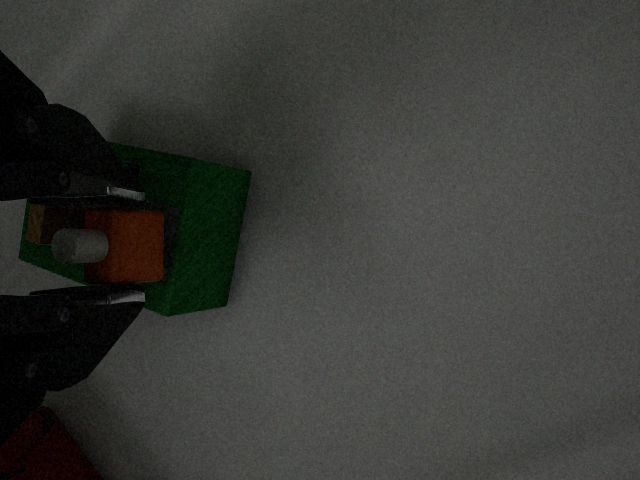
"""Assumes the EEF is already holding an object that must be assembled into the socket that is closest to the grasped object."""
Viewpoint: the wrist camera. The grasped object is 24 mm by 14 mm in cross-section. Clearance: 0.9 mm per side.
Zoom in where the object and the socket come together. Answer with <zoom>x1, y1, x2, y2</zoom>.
<zoom>60, 130, 280, 350</zoom>
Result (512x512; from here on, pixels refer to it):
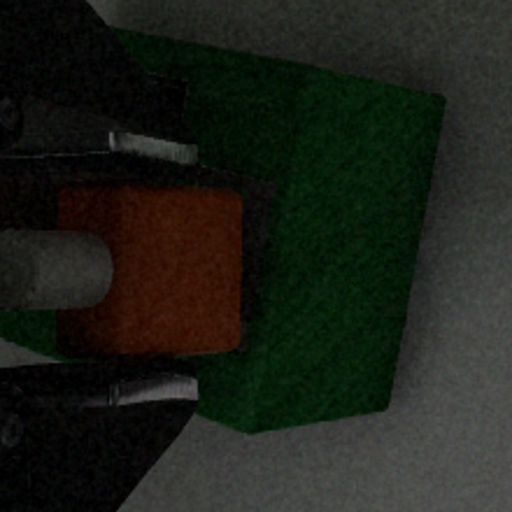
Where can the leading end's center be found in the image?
[212, 269]
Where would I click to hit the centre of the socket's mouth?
[218, 256]
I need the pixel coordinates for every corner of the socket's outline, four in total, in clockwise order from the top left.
[194, 161], [273, 181], [243, 354], [166, 327]
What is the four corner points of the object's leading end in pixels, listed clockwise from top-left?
[179, 194], [248, 192], [246, 347], [177, 344]
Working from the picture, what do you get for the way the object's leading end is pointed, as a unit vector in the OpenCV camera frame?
[0.38, 0.01, 0.93]
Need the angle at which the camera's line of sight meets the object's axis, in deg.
41
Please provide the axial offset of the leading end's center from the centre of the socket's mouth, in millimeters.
2.8
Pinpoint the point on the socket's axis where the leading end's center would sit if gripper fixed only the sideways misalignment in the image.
[204, 256]
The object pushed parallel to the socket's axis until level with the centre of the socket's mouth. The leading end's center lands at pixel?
[226, 269]
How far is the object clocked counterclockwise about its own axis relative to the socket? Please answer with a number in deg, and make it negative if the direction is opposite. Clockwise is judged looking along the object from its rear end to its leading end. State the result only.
12
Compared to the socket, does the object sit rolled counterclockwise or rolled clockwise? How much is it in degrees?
12° counterclockwise
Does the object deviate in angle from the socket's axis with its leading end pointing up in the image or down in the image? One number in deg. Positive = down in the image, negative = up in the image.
0
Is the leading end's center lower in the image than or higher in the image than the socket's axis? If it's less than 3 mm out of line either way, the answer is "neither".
neither
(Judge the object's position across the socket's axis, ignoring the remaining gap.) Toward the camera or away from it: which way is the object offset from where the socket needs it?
Toward
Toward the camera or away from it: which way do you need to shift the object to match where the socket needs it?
Away
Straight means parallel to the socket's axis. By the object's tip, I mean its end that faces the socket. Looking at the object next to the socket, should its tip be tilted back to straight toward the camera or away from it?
Its tip should be tilted back toward the camera.
